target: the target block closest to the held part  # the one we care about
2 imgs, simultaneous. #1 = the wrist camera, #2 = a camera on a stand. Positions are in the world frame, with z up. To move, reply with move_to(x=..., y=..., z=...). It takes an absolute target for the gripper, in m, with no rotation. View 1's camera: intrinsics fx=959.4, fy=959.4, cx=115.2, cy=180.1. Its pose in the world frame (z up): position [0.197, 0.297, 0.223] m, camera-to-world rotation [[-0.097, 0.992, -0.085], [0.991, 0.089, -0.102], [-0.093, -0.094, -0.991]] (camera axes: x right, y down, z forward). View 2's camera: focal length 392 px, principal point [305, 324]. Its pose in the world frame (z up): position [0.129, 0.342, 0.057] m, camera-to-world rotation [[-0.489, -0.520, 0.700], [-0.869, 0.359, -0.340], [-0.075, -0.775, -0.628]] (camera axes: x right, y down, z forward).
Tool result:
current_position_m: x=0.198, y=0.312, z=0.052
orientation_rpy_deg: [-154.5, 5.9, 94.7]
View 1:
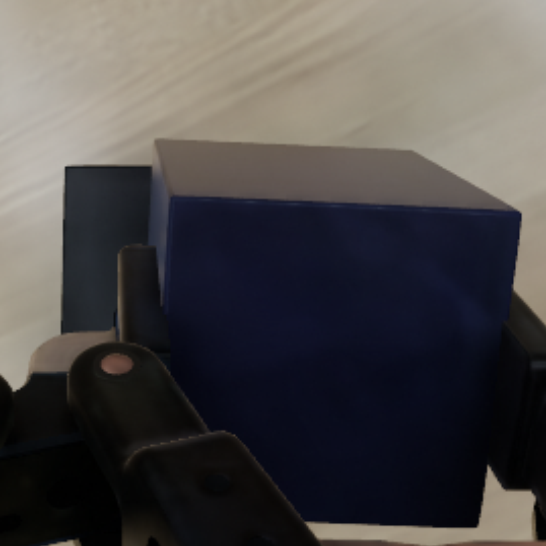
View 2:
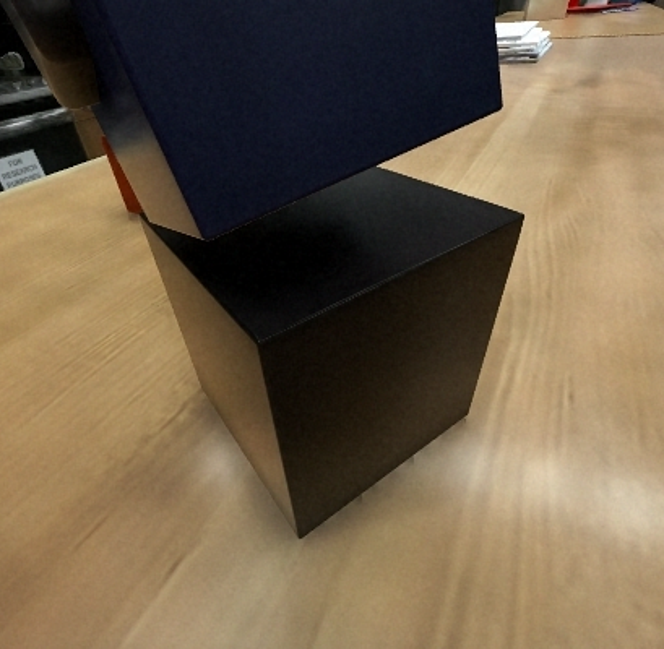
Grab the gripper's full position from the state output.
x=0.198, y=0.312, z=0.052
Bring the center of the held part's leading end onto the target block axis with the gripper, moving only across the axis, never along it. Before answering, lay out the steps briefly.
Now at x=0.198, y=0.312, z=0.052
Move by x=0.012, y=-0.010, z=0.000
x: 0.198 + 0.012 = 0.210
y: 0.312 - 0.010 = 0.302
z: 0.052 + 0.000 = 0.052
So: move_to(x=0.210, y=0.302, z=0.052)
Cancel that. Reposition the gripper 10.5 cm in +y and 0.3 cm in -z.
move_to(x=0.198, y=0.417, z=0.049)
